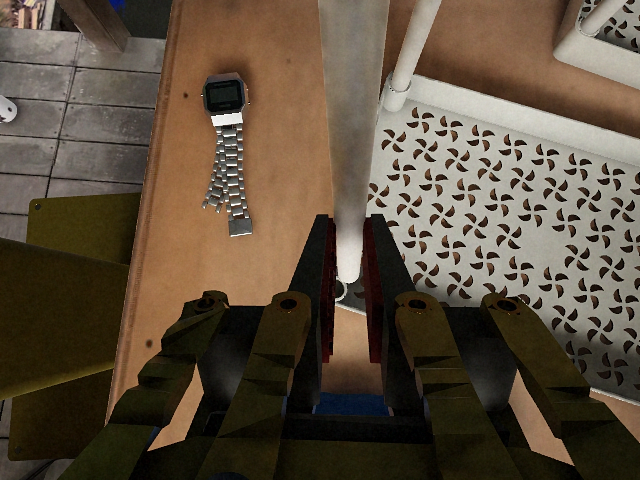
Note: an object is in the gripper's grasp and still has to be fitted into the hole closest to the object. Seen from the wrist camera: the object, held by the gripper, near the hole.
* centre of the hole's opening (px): [334, 288]
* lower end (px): [348, 272]
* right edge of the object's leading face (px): [359, 272]
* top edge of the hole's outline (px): [334, 278]
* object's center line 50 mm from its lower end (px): [349, 239]
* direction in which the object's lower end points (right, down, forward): [0.07, 0.38, 0.92]
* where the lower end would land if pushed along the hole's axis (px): [346, 275]

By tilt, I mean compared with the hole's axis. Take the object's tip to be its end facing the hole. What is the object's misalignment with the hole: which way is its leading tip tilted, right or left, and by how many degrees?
Right, 4 degrees

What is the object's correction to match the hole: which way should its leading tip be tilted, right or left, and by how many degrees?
Left, 4 degrees

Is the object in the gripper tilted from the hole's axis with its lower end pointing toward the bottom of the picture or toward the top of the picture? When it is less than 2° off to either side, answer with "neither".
down

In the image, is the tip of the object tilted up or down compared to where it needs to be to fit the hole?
down

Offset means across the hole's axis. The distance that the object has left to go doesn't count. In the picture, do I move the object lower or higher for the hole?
Move it lower in the picture.

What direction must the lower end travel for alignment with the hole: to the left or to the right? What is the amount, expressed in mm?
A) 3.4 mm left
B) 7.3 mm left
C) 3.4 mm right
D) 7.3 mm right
B

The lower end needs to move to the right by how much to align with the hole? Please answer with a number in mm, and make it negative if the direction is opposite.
-7.3
